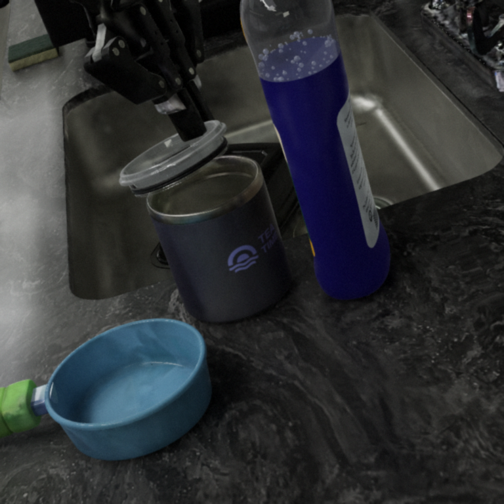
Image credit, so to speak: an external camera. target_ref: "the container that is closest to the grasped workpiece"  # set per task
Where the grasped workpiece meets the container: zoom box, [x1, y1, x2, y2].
[70, 30, 330, 290]
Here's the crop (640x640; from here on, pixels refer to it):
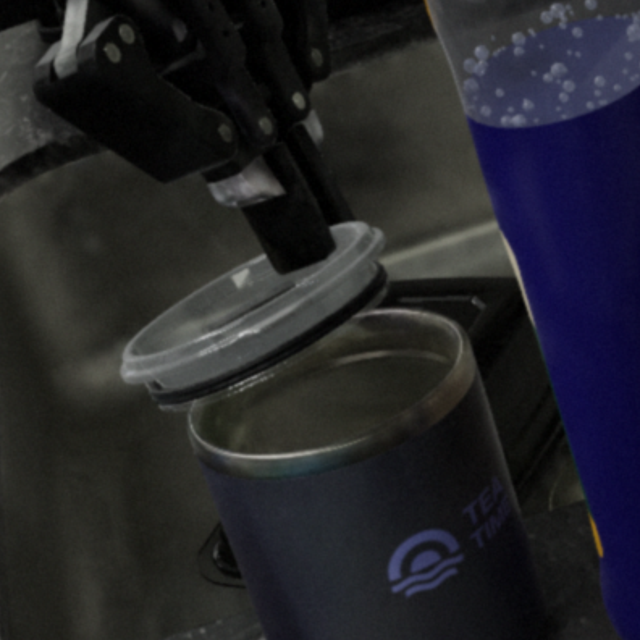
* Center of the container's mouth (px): [326, 379]
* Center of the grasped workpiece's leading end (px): [275, 345]
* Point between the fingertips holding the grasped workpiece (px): [317, 251]
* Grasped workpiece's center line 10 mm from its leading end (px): [259, 316]
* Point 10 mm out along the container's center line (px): [316, 350]
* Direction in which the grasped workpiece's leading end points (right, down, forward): [0.46, 0.84, 0.29]
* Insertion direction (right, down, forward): [0.27, 0.83, 0.49]
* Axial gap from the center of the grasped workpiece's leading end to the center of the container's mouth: 17.5 mm
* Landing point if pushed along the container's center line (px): [292, 395]
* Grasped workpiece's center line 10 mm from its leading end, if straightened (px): [264, 316]
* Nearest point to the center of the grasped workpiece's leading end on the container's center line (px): [309, 329]
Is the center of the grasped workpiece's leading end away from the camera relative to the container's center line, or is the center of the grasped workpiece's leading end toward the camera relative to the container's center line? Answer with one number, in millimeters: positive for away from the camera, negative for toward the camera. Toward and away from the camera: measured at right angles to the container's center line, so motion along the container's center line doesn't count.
-3.1
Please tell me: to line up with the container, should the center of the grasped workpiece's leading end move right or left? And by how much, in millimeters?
11.3 mm right
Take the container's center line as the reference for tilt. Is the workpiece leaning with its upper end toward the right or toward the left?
Its upper end is leaning toward the left.
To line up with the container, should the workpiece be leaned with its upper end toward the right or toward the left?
Its upper end should be leaned toward the right.
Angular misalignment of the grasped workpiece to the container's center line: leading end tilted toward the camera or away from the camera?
Toward
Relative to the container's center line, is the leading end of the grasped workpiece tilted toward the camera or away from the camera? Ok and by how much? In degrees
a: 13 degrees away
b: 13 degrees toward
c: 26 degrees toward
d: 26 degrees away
b
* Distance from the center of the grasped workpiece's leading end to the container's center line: 11.8 mm
